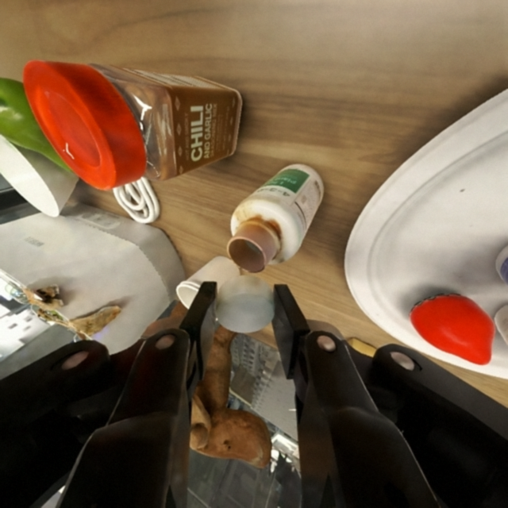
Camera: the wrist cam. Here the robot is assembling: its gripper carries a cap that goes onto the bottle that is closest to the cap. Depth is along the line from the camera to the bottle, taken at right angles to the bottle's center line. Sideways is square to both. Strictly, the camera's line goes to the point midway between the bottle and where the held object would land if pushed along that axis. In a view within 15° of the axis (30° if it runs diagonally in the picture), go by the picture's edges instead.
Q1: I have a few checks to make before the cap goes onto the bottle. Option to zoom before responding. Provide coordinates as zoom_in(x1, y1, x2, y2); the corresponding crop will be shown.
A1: zoom_in(180, 210, 320, 350)
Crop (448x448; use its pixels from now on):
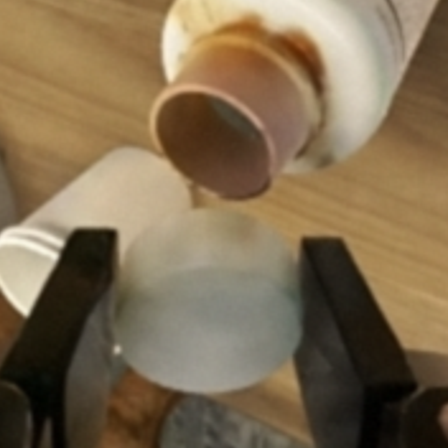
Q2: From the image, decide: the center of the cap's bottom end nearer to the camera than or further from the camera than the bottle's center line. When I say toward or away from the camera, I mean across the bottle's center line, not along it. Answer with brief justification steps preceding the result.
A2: Leading end at [209, 274], bottle at [211, 147]
Gap along the axis ≈ 11.5 mm
Pushed straight on, it lands at [240, 224]
Its miss has a component of 46.0 px further from the camera
Scale that way ≈ 3.99 px/mm
Offset = 46.0 / 3.99 = 11.5 mm
Answer: Further
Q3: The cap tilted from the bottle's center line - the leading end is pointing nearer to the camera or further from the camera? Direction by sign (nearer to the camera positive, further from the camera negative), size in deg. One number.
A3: -19
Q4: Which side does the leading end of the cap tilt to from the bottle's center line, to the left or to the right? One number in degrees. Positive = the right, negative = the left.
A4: -22
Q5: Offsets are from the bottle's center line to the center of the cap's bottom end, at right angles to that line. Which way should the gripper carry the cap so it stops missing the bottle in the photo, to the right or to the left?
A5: It should carry it to the left.
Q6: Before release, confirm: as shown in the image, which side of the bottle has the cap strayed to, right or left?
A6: Right
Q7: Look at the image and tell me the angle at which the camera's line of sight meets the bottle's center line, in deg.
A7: 48 deg
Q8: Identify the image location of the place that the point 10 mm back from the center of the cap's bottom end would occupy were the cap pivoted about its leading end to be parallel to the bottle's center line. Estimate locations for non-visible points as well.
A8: [176, 326]
